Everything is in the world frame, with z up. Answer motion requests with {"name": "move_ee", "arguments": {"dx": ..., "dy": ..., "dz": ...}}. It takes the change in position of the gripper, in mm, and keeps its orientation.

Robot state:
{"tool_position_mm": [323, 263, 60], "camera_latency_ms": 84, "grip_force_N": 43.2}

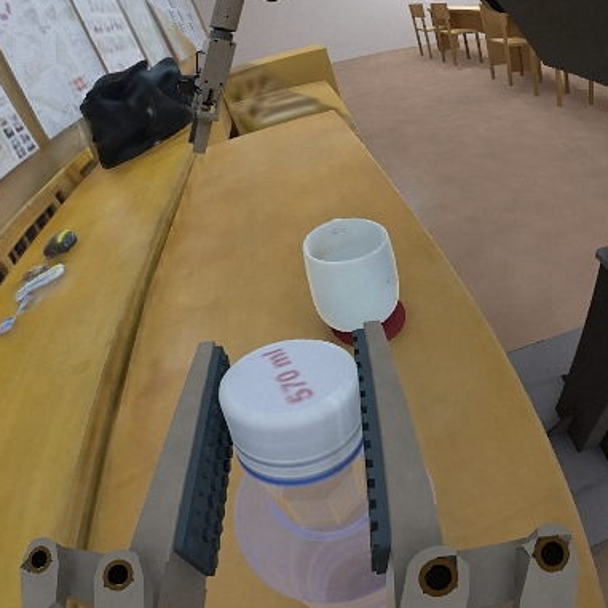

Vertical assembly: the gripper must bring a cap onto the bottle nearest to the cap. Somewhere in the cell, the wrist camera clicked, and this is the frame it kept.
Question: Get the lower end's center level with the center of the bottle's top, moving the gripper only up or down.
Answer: {"name": "move_ee", "arguments": {"dx": 0, "dy": 0, "dz": -6}}
